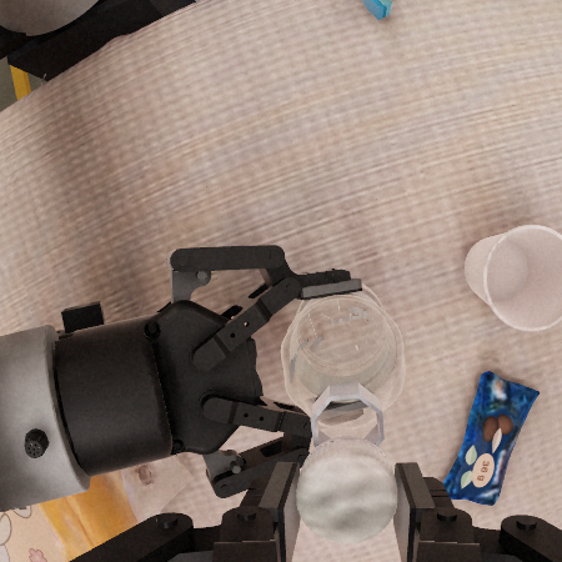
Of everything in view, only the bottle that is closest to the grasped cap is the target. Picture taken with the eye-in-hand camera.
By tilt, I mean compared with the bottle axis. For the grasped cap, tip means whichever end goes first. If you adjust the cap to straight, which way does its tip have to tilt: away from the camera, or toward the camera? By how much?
Toward the camera, 7 degrees

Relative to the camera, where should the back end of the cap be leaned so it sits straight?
Away from the camera

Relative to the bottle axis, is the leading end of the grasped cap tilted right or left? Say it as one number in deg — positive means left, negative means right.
-1

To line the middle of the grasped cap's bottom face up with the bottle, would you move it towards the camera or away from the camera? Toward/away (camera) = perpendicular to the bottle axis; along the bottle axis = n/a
towards

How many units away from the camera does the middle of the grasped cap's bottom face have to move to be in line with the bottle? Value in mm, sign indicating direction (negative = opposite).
-15.0

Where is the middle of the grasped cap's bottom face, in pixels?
(347, 480)

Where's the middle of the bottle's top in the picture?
(347, 429)

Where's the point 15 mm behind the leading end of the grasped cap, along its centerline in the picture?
(346, 498)

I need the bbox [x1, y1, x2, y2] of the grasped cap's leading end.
[300, 436, 393, 522]

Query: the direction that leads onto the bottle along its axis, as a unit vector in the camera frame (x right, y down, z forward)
[-0.01, -0.30, 0.95]

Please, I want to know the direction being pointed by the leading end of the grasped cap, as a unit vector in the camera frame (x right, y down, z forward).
[0.02, -0.18, 0.98]

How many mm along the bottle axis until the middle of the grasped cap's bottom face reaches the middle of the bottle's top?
8.9 mm

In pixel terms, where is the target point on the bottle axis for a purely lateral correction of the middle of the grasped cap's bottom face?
(348, 439)

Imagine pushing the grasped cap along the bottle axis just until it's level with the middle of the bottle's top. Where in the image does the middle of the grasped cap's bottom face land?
(346, 468)
